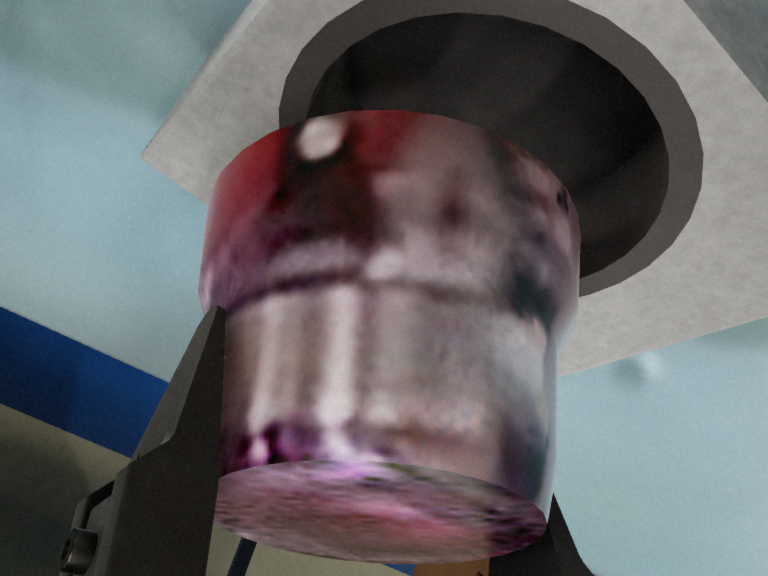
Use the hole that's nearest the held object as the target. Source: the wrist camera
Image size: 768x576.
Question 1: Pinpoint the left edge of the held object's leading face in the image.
(206, 225)

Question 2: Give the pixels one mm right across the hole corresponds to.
4.2

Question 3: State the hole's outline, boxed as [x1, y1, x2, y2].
[305, 12, 668, 288]

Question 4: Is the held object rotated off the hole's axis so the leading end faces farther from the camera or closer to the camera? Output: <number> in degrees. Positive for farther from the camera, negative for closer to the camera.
-1

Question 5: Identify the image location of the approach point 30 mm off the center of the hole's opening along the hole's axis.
(449, 274)

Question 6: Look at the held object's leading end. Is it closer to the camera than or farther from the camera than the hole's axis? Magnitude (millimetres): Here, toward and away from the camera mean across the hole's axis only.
6 mm farther

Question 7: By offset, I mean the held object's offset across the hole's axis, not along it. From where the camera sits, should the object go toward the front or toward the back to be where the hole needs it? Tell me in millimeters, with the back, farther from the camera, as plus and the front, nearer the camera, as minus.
-6 mm

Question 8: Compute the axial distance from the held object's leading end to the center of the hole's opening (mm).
23

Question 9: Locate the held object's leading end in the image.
(391, 249)

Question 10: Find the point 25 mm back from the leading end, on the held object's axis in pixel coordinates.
(384, 346)

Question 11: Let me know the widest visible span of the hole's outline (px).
368

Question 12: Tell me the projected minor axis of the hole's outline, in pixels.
270

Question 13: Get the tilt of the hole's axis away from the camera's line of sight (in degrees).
45

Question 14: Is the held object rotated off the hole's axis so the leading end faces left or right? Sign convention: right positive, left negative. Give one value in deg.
-12

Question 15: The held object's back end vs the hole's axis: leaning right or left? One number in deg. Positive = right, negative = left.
+12

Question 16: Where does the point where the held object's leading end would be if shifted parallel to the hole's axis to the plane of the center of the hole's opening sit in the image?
(415, 178)

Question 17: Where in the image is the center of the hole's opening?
(475, 177)

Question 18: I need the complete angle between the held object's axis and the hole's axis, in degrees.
12
